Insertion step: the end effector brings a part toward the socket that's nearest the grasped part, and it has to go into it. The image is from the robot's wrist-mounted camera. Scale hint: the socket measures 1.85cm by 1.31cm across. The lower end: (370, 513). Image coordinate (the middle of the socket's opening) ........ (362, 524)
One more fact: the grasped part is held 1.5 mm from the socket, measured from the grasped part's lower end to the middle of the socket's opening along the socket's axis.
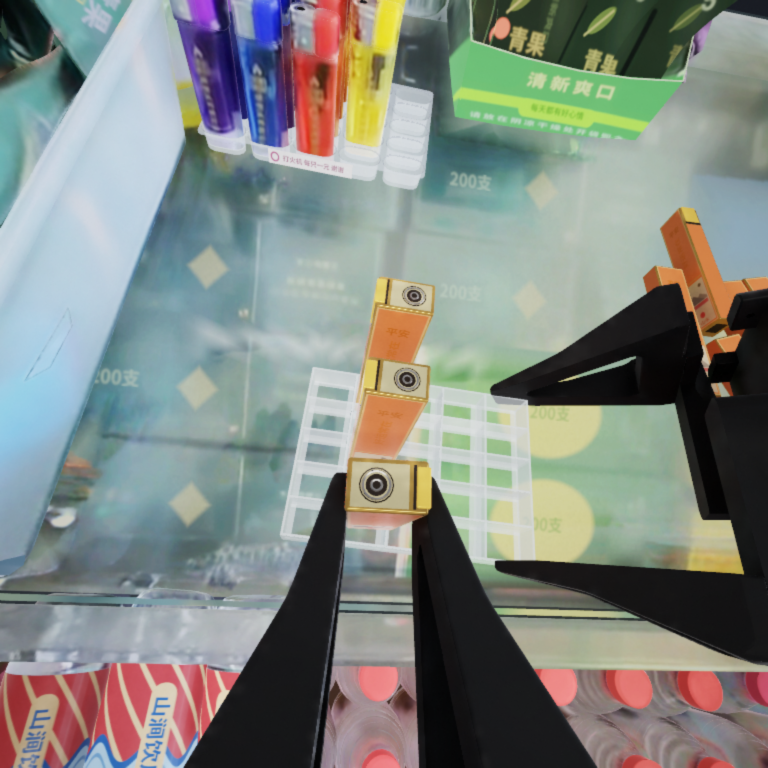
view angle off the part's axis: 5°

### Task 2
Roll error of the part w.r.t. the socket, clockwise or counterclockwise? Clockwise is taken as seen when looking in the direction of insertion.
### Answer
counterclockwise

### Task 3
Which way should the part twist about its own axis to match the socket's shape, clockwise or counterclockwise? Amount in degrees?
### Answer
4° clockwise
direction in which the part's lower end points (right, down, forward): [-0.07, 0.35, 0.94]
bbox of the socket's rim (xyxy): [335, 503, 387, 545]

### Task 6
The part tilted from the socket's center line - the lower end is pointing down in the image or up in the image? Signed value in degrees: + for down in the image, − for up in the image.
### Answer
-5

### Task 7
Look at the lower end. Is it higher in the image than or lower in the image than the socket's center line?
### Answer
higher

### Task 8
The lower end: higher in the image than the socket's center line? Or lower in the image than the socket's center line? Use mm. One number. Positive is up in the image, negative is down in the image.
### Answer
4
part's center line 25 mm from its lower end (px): (373, 508)
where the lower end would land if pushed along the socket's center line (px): (369, 514)
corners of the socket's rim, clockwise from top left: (340, 503), (387, 509), (384, 545), (335, 539)

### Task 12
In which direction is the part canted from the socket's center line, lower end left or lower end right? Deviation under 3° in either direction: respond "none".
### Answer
right

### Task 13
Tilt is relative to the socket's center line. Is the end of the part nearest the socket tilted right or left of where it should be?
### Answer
right
